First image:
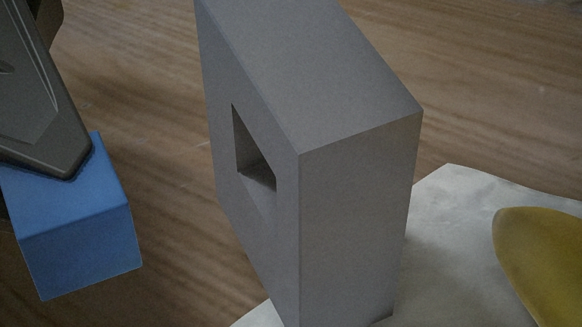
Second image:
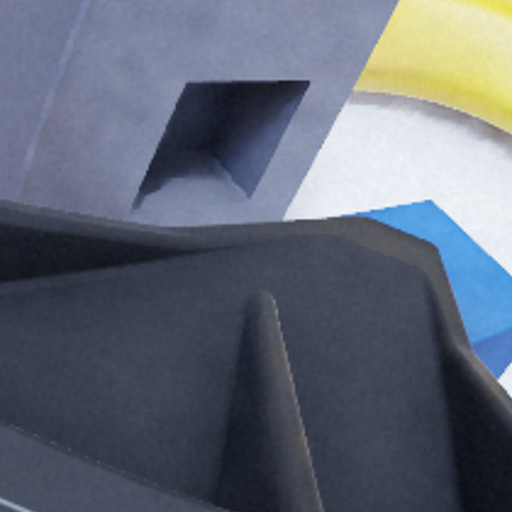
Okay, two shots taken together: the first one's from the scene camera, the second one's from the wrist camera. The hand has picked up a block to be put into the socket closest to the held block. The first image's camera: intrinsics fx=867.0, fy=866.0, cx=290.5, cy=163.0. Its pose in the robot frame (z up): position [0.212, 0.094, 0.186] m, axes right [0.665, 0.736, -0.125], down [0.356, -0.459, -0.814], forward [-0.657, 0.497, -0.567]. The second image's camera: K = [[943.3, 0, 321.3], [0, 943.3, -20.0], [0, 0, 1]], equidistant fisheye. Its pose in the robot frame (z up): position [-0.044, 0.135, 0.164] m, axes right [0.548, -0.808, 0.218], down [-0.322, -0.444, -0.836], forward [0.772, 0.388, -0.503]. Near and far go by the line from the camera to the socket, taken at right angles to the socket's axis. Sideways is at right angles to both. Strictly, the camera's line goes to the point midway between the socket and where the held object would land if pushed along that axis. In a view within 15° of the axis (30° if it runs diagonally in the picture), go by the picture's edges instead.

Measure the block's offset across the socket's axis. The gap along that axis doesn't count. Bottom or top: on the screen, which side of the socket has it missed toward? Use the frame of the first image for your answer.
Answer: top

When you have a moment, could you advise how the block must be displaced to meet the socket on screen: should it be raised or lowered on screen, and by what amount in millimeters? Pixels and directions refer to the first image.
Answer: Lowered, 6 mm

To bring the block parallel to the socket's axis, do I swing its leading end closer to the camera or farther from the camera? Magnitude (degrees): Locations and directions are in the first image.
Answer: 0.1° closer

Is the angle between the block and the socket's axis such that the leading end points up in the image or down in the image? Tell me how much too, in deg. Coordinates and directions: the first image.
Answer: 0.9° down

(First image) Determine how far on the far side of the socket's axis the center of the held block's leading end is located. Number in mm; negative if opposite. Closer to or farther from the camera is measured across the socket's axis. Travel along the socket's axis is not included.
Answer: -1

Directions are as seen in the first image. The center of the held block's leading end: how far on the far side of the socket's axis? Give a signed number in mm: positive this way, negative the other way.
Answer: -1
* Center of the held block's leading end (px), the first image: (120, 198)
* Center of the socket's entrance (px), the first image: (255, 174)
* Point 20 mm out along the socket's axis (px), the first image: (182, 200)
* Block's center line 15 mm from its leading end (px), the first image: (61, 218)
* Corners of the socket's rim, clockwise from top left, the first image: (231, 101), (276, 177), (278, 245), (237, 171)
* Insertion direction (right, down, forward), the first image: [0.91, -0.33, 0.27]
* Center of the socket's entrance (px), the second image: (220, 147)
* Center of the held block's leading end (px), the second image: (337, 272)
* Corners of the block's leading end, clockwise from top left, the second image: (311, 217), (431, 196), (358, 316), (239, 348)
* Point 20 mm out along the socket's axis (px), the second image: (289, 225)
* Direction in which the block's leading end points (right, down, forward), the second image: [-0.60, -0.51, 0.62]
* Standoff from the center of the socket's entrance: 34 mm
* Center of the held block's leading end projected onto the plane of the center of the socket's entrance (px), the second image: (211, 129)
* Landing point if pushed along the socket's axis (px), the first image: (248, 153)
